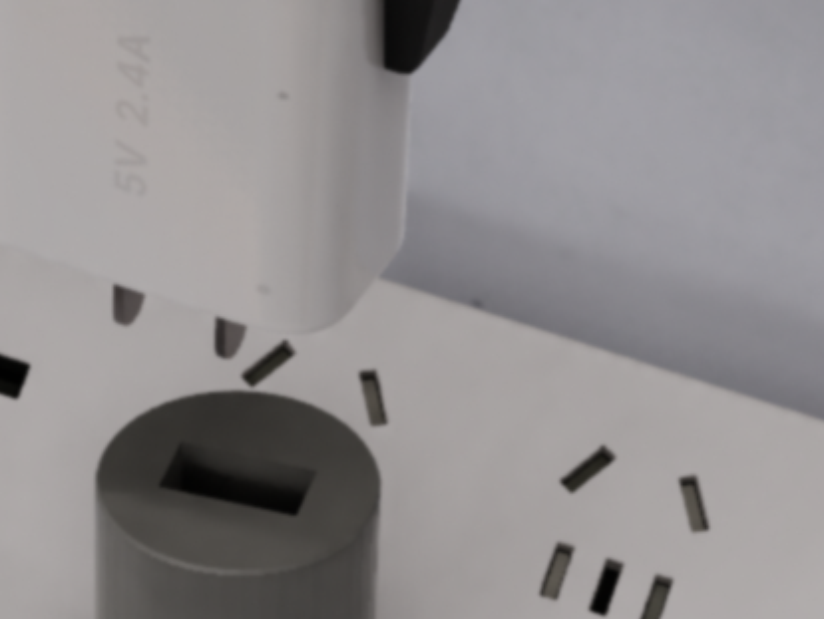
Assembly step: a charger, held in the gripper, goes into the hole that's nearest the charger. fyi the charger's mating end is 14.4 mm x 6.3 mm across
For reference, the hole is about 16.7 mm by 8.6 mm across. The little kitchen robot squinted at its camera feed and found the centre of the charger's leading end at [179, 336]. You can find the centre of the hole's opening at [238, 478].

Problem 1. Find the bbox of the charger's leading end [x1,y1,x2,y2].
[113, 305, 245, 367]
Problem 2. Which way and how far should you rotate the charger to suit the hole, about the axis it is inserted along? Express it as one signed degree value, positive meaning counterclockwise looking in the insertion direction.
+9°
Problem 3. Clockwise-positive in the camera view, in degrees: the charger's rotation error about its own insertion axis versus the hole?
9°
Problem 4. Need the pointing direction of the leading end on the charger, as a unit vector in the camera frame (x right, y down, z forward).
[-0.02, 0.78, 0.62]
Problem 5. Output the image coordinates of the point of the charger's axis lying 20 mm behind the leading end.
[183, 199]
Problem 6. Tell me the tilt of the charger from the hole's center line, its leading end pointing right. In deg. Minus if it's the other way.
-1
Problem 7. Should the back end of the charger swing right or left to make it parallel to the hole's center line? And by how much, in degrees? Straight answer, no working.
1 deg left
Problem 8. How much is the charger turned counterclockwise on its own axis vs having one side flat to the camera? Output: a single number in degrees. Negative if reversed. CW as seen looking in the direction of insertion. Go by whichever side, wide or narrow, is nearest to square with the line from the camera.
-25
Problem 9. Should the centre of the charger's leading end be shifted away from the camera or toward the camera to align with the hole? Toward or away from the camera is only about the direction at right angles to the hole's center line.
toward
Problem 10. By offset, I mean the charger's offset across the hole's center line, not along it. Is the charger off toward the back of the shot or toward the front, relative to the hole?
Toward the back
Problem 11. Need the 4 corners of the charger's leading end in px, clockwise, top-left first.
[134, 305], [245, 342], [225, 367], [113, 330]
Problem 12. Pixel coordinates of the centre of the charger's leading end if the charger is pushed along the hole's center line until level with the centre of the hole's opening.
[178, 435]
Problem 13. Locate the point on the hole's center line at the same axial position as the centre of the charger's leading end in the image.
[240, 379]
